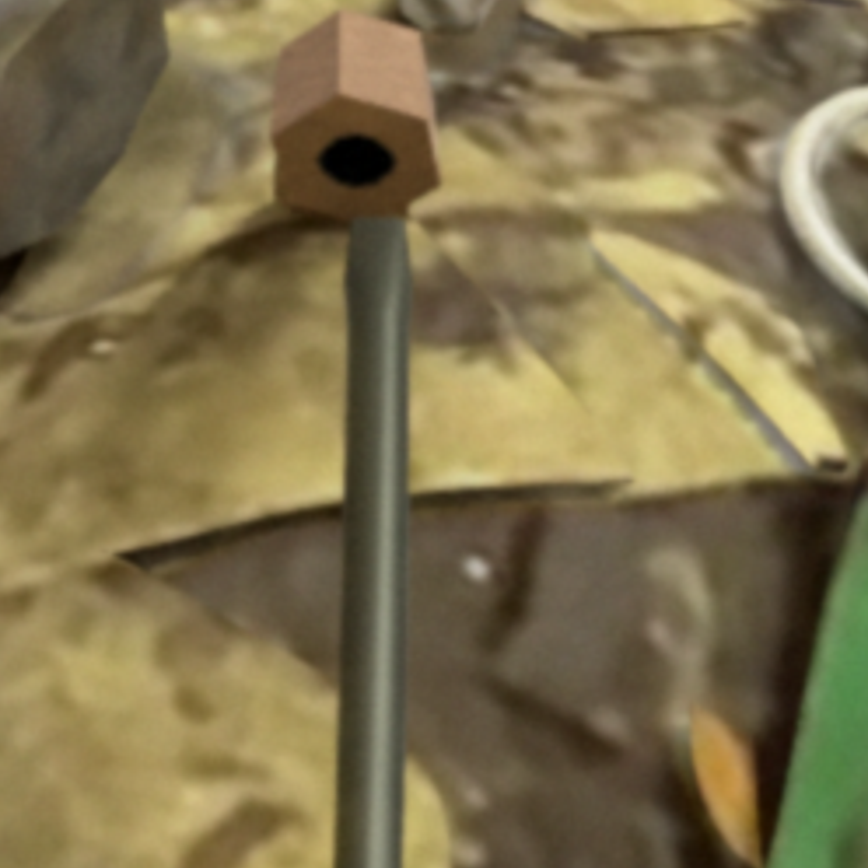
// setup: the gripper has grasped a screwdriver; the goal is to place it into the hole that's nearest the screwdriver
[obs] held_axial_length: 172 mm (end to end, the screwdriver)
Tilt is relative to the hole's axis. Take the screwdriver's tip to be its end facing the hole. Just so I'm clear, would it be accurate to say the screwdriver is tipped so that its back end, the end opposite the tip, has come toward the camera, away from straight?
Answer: No
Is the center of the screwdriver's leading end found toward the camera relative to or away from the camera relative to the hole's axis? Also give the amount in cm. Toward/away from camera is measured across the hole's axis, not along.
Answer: Toward, 0.37 cm
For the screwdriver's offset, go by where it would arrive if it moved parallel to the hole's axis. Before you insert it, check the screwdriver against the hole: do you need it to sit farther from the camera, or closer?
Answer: Farther
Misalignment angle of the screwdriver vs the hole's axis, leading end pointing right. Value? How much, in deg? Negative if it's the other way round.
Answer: +0.7
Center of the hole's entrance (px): [356, 161]
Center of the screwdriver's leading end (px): [378, 220]
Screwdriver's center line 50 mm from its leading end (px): [372, 689]
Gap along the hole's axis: 2.25 cm
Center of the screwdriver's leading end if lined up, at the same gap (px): [357, 254]
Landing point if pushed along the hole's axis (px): [375, 131]
